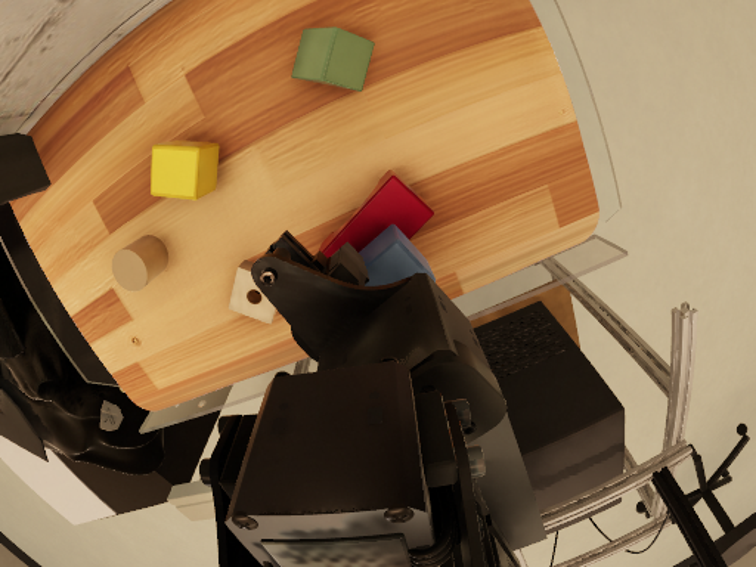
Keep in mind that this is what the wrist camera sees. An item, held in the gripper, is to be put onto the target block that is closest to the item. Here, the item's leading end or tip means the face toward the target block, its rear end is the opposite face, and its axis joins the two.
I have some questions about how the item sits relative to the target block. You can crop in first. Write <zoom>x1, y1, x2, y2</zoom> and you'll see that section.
<zoom>240, 40, 560, 360</zoom>
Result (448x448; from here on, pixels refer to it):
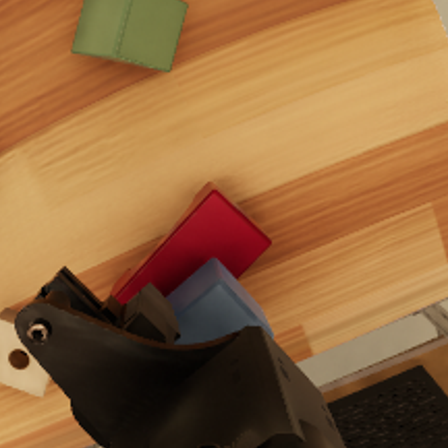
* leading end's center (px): (177, 333)
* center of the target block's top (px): (186, 276)
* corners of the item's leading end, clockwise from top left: (95, 358), (214, 254), (262, 308), (145, 404)
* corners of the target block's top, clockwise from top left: (213, 187), (274, 243), (162, 357), (102, 309)
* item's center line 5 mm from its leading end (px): (177, 338)
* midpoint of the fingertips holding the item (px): (177, 345)
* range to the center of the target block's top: 19.6 cm
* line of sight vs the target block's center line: 17 degrees
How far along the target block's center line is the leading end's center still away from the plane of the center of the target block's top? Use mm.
Can't tell exactly from this far: about 0 to 8 mm. A closer look would help.
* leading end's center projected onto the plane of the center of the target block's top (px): (177, 331)
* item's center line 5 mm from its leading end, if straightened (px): (177, 339)
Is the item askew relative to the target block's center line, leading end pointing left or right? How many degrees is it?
2 degrees left
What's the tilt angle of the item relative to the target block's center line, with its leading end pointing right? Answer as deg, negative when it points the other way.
-2
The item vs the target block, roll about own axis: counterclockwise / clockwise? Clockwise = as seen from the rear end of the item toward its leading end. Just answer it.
clockwise
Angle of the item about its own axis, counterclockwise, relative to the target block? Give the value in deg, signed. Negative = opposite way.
-6
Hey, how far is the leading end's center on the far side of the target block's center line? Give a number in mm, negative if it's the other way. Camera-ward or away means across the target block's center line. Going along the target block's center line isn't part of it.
21.5
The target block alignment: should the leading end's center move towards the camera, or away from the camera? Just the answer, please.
towards
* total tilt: 2 degrees
